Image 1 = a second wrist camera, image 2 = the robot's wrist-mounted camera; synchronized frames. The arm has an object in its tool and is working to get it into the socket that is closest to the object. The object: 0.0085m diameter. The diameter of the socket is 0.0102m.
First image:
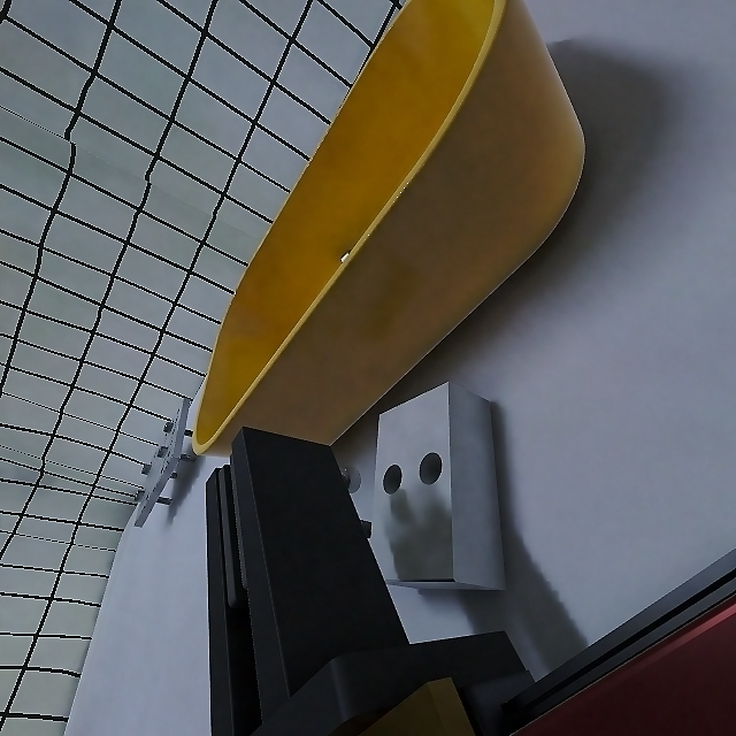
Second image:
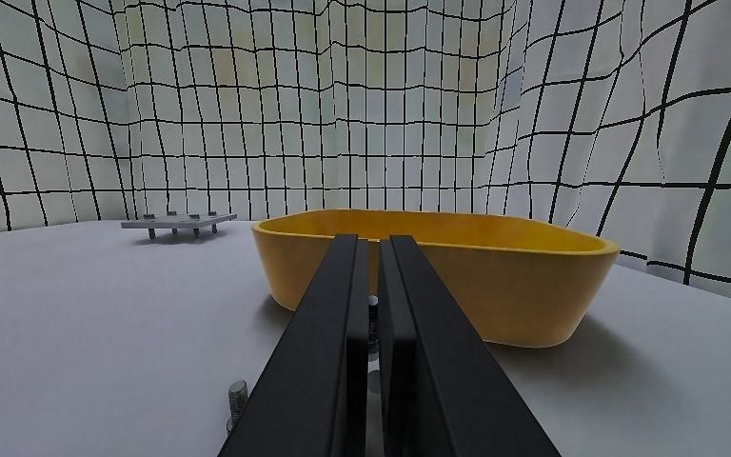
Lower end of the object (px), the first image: [352, 479]
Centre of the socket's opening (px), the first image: [392, 479]
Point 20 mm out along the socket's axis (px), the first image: [344, 464]
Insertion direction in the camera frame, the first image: [0.80, 0.37, 0.48]
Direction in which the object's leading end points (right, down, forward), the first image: [0.67, 0.17, 0.72]
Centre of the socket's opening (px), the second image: [378, 381]
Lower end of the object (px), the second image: [369, 350]
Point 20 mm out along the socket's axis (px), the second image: [379, 334]
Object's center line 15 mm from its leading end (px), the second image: [371, 323]
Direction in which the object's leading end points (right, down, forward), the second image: [-0.02, 0.86, 0.51]
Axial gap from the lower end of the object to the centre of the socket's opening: 15.3 mm
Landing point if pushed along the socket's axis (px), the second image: [369, 385]
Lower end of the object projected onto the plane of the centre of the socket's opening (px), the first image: [388, 490]

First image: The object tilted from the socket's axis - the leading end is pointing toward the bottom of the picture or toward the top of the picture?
Up

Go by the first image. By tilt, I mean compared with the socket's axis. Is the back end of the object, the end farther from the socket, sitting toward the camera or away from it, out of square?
Toward the camera

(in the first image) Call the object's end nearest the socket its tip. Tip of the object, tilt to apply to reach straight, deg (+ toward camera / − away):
15°

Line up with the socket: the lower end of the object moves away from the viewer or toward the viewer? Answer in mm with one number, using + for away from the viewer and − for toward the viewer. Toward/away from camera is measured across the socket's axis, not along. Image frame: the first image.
-0.8

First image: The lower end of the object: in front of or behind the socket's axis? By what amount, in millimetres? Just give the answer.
0.8 mm behind

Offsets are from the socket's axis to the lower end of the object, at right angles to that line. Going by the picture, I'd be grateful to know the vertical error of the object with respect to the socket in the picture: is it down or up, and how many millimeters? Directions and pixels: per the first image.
Down, 3.9 mm
